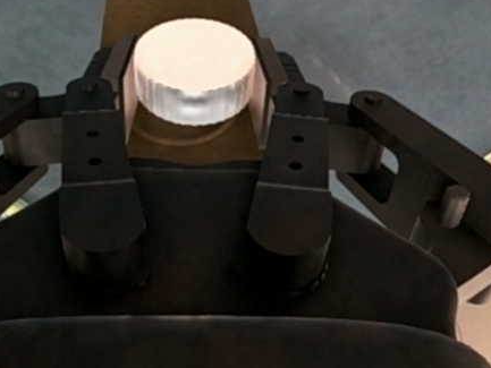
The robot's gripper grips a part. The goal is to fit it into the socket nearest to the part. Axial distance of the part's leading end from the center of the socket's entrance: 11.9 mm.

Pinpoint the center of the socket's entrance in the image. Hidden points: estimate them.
(179, 96)
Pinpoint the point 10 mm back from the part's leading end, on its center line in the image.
(194, 60)
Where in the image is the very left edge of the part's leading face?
(135, 82)
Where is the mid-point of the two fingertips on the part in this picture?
(194, 68)
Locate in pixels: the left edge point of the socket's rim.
(124, 95)
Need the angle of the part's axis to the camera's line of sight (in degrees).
49.1
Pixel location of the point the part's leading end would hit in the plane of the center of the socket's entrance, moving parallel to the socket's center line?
(193, 107)
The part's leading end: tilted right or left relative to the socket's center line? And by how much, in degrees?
0.3° left
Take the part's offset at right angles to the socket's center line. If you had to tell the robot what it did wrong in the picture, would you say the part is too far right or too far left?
I'd say it's too far right.
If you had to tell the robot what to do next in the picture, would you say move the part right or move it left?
I'd say move it left.
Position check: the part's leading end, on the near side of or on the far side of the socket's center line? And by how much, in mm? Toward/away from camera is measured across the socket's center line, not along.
4.9 mm to the near side
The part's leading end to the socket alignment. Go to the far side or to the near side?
Far side
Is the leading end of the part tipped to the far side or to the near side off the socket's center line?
Near side
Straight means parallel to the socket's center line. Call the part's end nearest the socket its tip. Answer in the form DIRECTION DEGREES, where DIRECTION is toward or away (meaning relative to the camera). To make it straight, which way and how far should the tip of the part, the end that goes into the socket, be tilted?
away 5.1
